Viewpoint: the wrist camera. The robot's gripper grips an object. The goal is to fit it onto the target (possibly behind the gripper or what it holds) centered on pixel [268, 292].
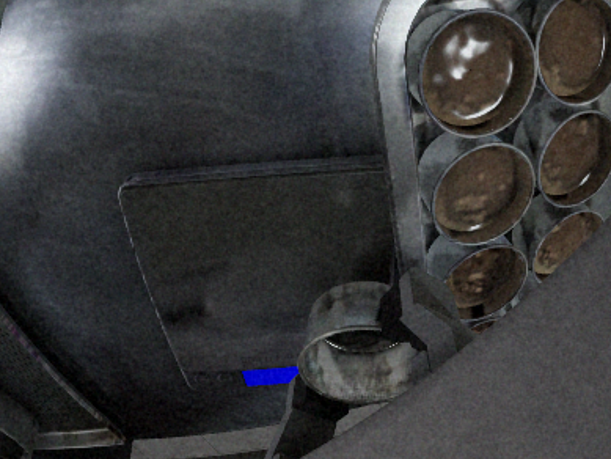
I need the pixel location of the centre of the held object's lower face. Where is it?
(363, 318)

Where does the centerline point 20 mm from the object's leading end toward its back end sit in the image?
(364, 362)

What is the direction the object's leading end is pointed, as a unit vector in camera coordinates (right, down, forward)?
[-0.03, -0.46, 0.89]

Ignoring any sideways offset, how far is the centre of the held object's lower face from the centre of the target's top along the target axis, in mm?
22.5 mm

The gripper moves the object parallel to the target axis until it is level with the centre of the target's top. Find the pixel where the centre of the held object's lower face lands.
(352, 279)

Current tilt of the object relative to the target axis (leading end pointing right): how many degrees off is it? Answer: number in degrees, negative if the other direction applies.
11

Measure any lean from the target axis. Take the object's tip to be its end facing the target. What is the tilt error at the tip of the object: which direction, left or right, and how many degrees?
Right, 11°
